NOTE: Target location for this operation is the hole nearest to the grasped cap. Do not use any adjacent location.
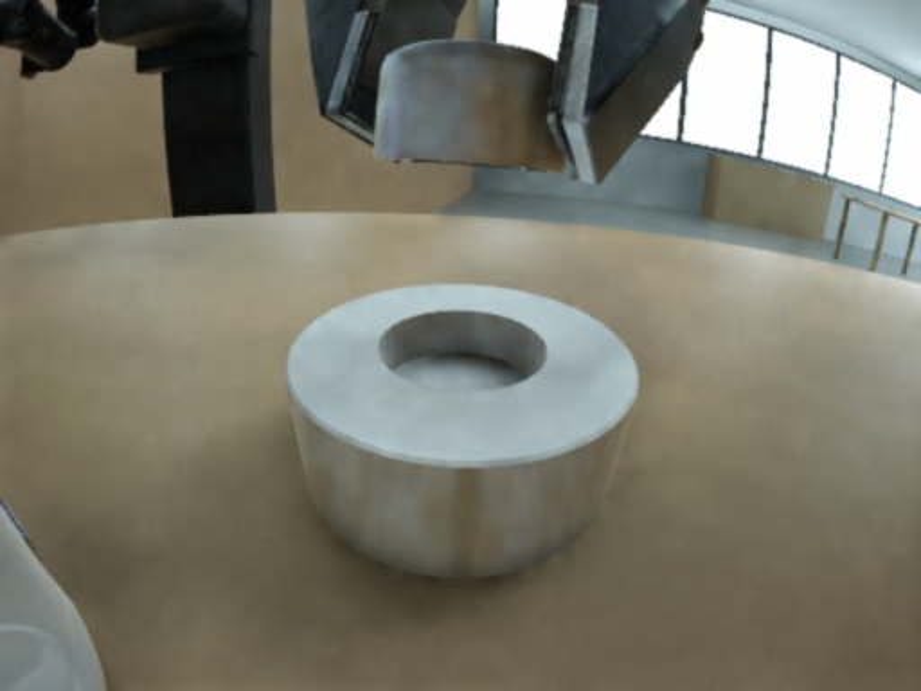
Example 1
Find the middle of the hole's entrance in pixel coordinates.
(462, 344)
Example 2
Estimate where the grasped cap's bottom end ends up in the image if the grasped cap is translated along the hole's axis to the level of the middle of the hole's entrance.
(462, 346)
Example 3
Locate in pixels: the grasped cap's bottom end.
(468, 164)
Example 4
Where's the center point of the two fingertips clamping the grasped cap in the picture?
(470, 141)
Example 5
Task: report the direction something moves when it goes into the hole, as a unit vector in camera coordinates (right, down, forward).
[-0.03, 0.88, 0.47]
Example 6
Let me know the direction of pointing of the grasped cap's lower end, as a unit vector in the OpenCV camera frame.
[-0.08, 0.93, 0.37]
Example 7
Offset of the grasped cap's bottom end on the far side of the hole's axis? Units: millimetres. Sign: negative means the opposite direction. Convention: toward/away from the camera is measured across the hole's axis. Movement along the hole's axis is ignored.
-0.8
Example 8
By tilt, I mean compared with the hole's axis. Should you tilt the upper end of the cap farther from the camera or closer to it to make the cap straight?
closer
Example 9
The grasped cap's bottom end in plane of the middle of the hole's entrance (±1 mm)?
no
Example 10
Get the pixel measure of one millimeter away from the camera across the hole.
2.3
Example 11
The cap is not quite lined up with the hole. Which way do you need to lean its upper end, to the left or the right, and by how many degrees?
To the left, 2.5°
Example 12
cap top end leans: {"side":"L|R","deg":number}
{"side":"R","deg":2.5}
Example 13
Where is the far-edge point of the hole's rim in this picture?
(463, 310)
